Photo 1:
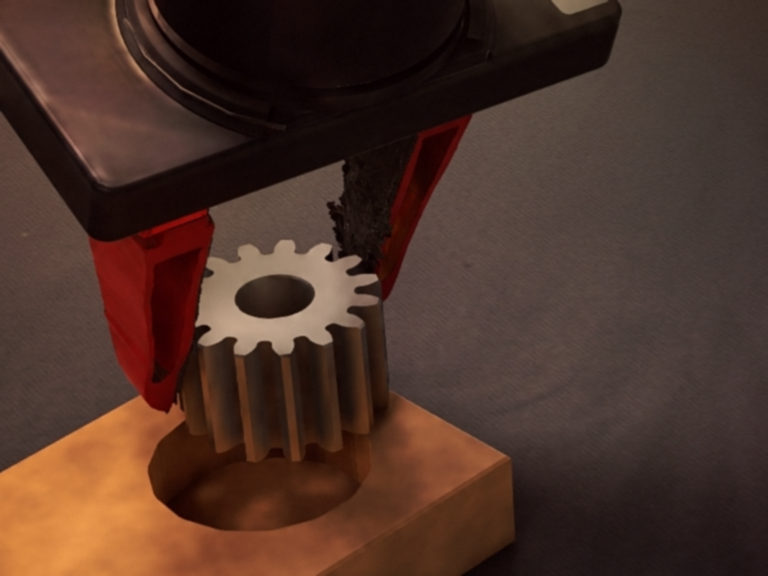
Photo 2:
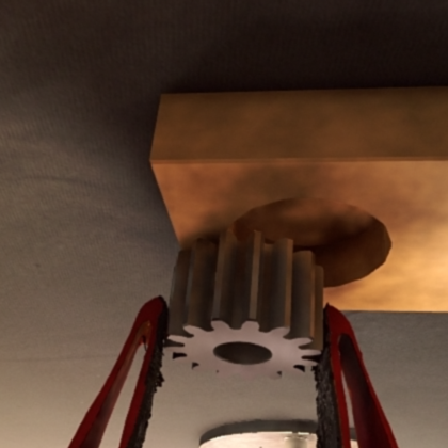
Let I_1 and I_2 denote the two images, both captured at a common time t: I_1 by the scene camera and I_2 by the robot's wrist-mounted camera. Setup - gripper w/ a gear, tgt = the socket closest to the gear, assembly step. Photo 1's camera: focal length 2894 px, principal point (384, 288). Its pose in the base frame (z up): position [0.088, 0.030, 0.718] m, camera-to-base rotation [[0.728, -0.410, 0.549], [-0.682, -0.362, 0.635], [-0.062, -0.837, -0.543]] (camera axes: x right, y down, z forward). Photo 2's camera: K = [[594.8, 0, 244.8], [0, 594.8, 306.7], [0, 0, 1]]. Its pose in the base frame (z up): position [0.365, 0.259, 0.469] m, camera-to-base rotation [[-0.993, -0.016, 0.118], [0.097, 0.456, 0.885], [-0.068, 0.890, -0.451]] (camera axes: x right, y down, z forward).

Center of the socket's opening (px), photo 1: (260, 462)
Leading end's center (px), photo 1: (286, 401)
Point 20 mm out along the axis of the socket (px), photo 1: (251, 378)
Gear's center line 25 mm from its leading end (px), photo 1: (274, 297)
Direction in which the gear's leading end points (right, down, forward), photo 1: [0.07, 0.84, 0.54]
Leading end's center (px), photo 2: (248, 271)
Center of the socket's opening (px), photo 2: (306, 248)
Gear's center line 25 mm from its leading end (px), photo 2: (242, 352)
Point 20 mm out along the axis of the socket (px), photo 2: (304, 316)
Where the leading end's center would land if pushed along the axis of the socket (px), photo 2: (248, 269)
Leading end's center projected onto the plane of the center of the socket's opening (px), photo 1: (286, 404)
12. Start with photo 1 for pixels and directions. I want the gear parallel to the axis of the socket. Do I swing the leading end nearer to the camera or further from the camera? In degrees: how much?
0 degrees
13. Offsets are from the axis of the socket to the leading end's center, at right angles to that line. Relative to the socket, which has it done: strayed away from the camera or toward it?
away
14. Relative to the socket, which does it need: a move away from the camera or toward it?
toward
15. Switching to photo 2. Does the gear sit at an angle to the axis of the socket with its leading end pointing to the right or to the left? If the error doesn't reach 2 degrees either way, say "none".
none
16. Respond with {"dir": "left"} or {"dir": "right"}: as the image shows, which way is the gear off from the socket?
{"dir": "left"}
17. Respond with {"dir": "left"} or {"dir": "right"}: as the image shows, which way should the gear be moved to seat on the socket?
{"dir": "right"}
